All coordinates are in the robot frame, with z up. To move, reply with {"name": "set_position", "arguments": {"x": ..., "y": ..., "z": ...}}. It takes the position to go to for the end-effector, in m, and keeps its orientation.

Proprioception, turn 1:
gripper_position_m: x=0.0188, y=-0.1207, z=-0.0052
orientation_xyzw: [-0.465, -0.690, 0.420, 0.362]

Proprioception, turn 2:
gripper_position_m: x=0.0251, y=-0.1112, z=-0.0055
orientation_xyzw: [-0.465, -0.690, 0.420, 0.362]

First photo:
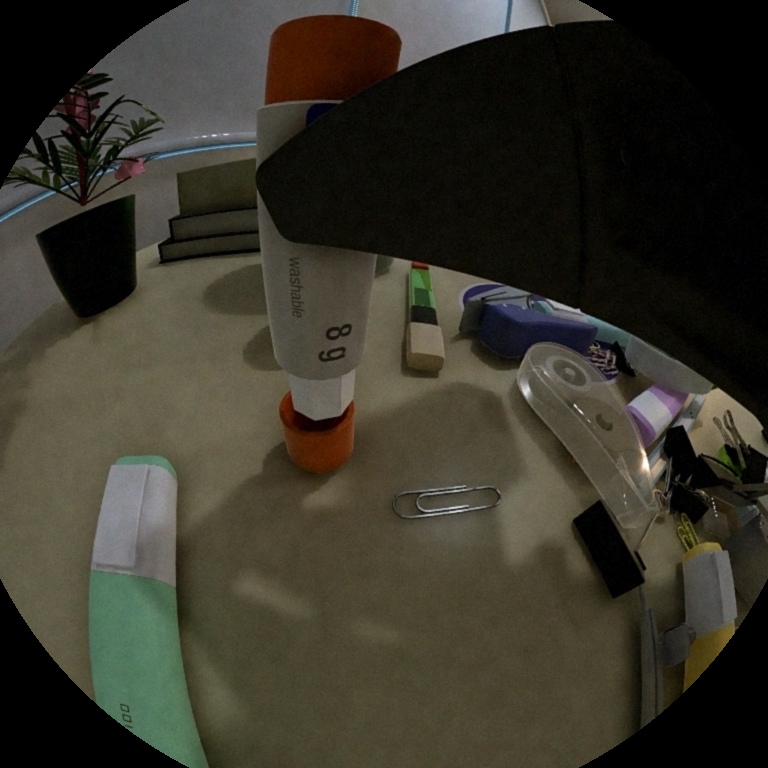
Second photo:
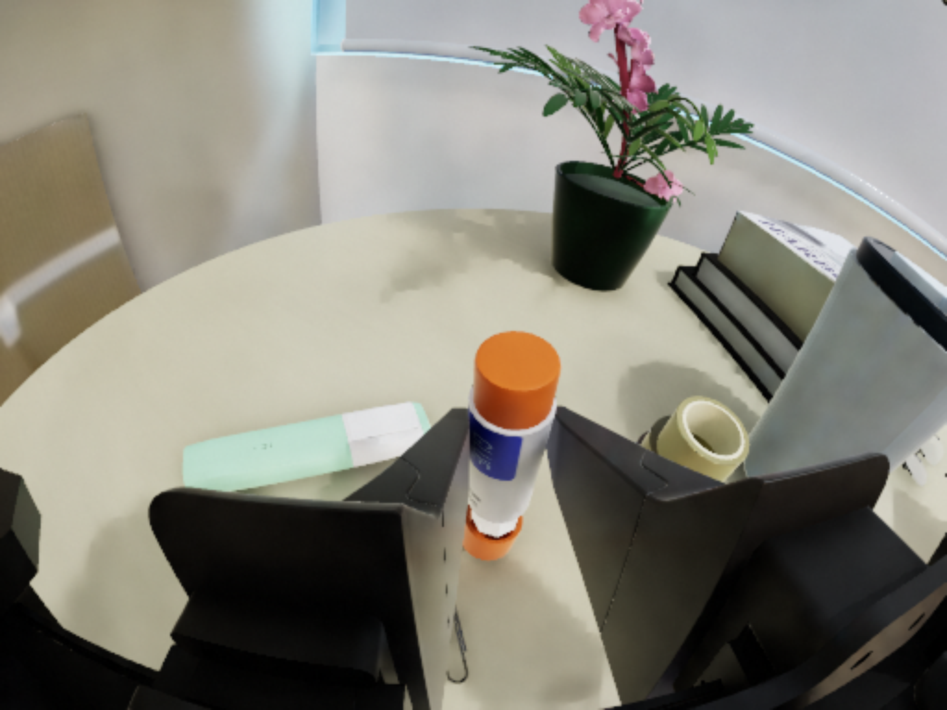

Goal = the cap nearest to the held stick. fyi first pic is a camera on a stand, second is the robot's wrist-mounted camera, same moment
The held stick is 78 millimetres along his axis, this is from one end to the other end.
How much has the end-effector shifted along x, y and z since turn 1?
x=0.0063, y=0.0095, z=-0.0003
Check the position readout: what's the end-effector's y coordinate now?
-0.1112
